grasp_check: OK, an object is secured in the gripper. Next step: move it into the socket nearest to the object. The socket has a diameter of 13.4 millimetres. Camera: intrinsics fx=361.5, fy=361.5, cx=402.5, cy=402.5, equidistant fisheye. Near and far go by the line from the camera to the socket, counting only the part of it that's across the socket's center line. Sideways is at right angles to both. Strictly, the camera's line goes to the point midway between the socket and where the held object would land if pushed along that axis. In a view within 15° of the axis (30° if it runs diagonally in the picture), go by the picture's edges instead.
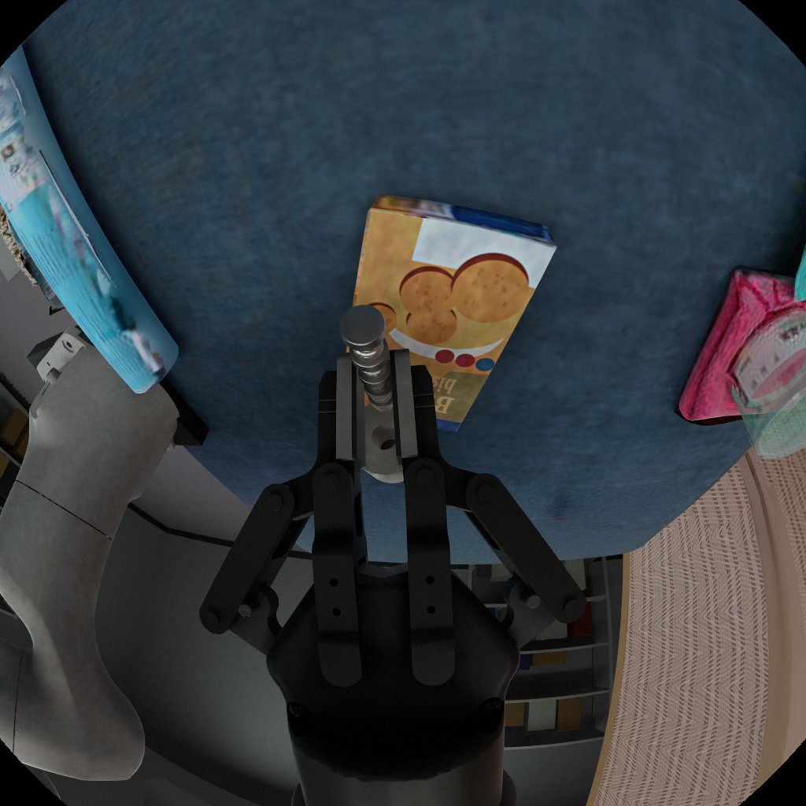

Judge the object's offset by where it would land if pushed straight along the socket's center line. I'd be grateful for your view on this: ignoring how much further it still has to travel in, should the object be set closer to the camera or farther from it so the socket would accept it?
closer

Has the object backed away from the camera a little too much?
Yes

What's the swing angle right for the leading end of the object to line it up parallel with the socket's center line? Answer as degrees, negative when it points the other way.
+1

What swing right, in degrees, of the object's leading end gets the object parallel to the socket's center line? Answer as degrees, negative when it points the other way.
+1

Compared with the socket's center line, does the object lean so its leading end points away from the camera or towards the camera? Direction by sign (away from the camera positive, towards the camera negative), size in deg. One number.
+4

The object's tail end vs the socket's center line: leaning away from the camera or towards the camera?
towards

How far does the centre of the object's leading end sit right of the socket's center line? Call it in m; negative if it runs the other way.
+0.0069

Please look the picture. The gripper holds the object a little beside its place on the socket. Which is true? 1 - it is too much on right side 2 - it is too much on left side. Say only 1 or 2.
1
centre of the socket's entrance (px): (384, 436)
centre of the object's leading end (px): (384, 403)
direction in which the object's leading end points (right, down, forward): [0.02, 0.25, 0.97]

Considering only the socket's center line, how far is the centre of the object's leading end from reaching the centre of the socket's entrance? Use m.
Can't tell exactly from nearly end-on: probably 0.0080 to 0.0280 m. A side view would help.
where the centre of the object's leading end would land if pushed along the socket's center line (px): (389, 416)
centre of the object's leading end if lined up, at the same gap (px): (378, 426)
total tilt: 4°
